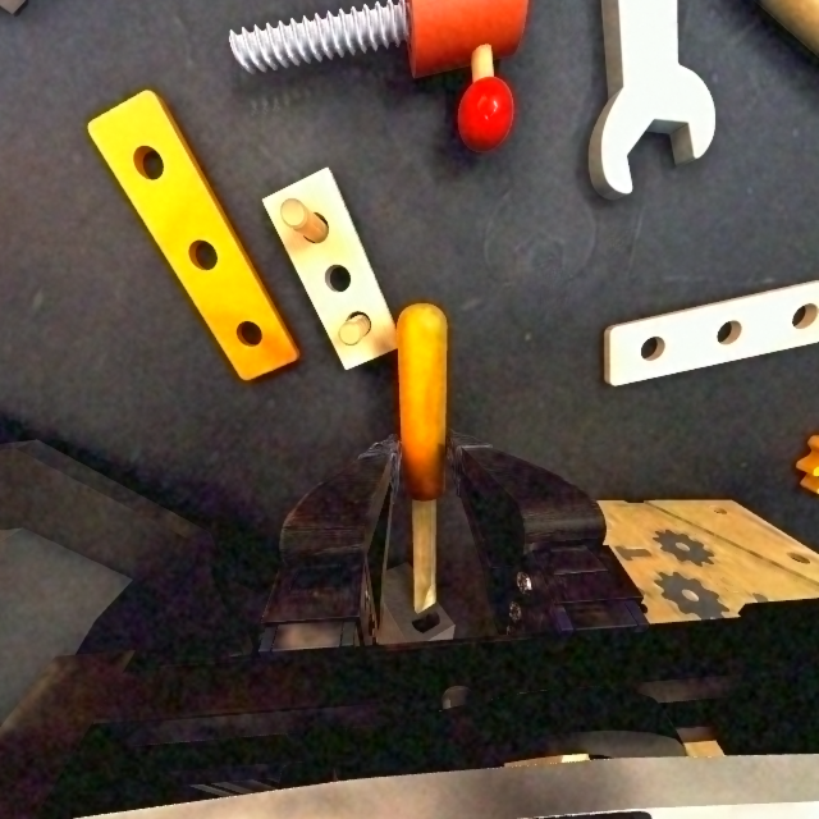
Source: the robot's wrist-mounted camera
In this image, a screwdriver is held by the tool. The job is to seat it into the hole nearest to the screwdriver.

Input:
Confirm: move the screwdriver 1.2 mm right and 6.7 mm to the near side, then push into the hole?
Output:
Not yet. Tilt the screwdriver's rear end 6 degrees right, pivoting on its leading end. Then make that move, and slide it straight in.
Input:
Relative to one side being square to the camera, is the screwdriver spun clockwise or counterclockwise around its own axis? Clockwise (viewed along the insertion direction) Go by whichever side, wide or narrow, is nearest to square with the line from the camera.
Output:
Counterclockwise
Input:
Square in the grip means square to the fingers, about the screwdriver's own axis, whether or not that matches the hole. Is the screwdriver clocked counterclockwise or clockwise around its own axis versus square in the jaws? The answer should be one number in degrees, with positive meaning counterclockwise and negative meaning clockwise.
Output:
31
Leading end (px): (425, 606)
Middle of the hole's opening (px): (425, 619)
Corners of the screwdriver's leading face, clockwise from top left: (414, 610), (432, 598), (435, 603), (417, 615)
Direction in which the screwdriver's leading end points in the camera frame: [0.02, 0.94, 0.35]
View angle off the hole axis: 38 degrees
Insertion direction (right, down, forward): [-0.08, 0.94, 0.34]
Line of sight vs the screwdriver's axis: 38 degrees
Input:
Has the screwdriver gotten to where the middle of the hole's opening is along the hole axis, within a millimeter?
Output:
Yes
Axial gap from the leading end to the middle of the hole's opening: 0.8 mm
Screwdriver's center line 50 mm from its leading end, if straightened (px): (434, 533)
